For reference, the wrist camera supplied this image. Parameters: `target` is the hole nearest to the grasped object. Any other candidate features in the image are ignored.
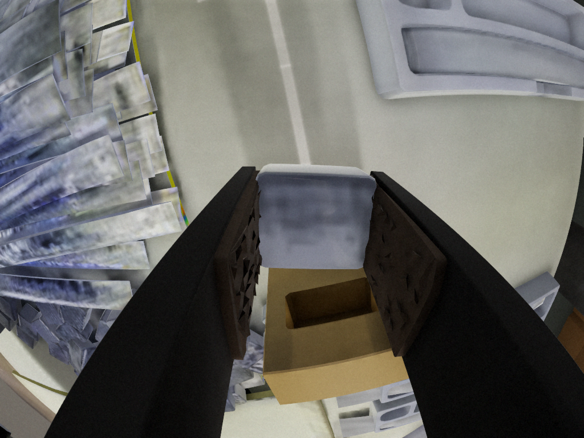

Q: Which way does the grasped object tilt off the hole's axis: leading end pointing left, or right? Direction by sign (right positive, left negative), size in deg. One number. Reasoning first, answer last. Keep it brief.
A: Leading end at [310, 256]
20 mm back along its center line: [314, 194]
If it were straight, that would be at [297, 197]
The difference has a component of 16.6 px right
At about 3.54 px/mm, that's 16.6 / 3.54 = 4.7 mm
Its rear end leans asin(4.7 / 20) = 14° that way, so its leading end points left
Answer: -14

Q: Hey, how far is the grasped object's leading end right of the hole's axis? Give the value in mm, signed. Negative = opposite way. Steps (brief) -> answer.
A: Leading end at [310, 256], hole at [331, 301]
Gap along the axis ≈ 22.0 mm
Pushed straight in, it lands at [320, 307]
Its miss has a component of 11.5 px left
Scale that way ≈ 2.77 px/mm
Offset = 11.5 / 2.77 = 4.2 mm
Answer: -4.2

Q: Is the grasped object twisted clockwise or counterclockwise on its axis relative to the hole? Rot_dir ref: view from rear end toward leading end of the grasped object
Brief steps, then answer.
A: Across its leading end, its midline runs from [260, 255] to [358, 257]
Matched to the hole, that would run from [260, 256] to [357, 256]
So it's rolled about 2° clockwise
Answer: clockwise

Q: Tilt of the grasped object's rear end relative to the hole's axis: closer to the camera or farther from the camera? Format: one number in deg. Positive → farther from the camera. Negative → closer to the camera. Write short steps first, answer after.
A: If it were straight, the grasped object would be seen about 58° from end-on
It's seen about 62° from end-on
Its rear end leans 62 - 58 = 4° farther from the camera, so its leading end points closer to the camera
Answer: 4

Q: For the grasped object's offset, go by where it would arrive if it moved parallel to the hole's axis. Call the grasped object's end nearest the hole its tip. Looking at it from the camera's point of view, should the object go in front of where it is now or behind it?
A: behind

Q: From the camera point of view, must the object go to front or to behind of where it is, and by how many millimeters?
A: To behind, 1.6 mm
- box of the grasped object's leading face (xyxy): [257, 243, 364, 271]
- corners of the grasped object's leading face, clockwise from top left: [263, 243], [352, 245], [364, 271], [257, 269]
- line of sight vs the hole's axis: 47°
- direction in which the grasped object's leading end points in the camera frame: [-0.03, 0.94, 0.34]
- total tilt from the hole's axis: 14°
